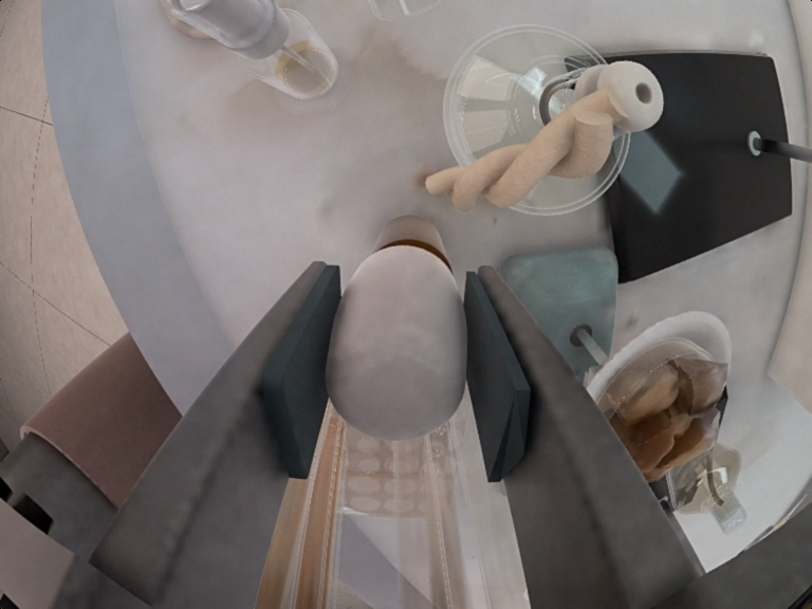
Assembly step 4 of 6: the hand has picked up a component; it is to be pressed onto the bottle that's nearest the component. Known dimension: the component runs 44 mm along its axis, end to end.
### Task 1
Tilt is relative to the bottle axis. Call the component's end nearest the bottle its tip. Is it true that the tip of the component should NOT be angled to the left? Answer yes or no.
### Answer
no
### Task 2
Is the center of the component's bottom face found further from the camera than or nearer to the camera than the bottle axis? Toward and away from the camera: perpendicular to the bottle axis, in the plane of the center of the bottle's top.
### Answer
nearer
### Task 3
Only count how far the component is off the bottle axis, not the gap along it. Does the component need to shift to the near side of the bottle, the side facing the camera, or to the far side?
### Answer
far
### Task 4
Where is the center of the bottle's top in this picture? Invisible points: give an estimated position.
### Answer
[409, 286]
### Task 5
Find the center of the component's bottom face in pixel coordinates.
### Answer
[403, 298]
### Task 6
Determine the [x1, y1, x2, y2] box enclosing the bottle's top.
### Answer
[366, 243, 452, 326]
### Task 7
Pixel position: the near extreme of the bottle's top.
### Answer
[409, 243]
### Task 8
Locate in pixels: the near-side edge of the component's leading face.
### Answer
[403, 245]
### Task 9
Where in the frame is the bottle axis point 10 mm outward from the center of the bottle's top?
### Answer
[409, 297]
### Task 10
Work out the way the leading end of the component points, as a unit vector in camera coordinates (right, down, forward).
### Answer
[0.03, -0.39, 0.92]
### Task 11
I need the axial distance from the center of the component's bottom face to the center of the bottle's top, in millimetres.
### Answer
23.6
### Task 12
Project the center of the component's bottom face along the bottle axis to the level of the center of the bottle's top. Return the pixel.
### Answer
[403, 271]
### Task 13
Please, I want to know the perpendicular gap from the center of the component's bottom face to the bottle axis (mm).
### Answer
5.8
